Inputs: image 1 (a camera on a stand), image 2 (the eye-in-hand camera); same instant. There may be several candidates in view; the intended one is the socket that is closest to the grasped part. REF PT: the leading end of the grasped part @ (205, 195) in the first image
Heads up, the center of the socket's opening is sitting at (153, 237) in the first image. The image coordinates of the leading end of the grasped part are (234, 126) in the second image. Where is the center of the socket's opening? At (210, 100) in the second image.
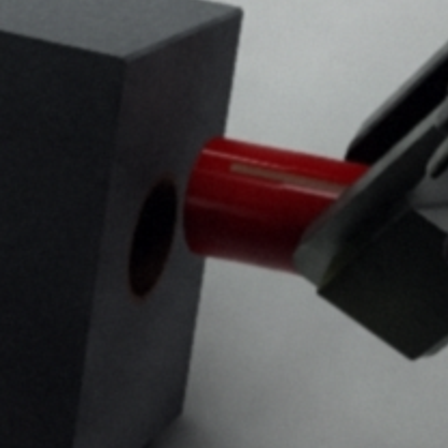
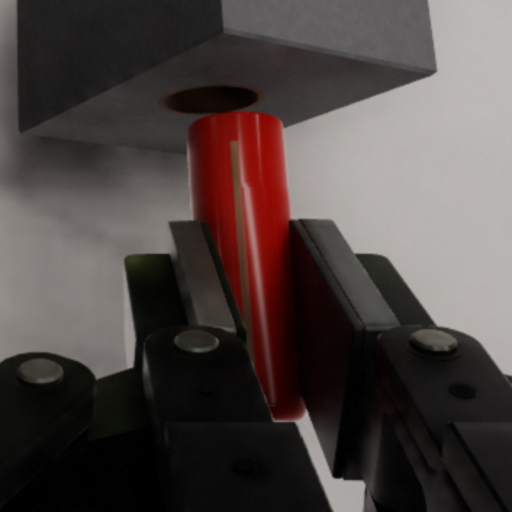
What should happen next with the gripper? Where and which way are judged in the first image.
Swing the grasped part's back end 2° toward the bottom of the picture and 3° to the far side, pivoting on its leading end. Move the grasped part 7.0 mm toward the bottom of the picture and 4.4 mm to the far side. Then slide it straight in.
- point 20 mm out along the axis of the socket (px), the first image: (297, 273)
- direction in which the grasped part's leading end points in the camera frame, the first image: [-0.90, -0.18, 0.39]
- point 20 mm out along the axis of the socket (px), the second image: (218, 216)
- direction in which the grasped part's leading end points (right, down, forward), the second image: [-0.01, -0.93, 0.36]
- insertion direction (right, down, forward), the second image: [-0.02, -0.95, 0.30]
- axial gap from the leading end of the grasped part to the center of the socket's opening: 7.0 mm
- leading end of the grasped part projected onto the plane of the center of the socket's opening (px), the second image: (231, 85)
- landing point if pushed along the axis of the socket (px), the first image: (155, 183)
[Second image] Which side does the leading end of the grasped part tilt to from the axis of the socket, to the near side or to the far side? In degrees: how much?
4° to the far side
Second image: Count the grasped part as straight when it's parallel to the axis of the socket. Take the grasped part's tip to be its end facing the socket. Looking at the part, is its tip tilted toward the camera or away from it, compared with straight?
away
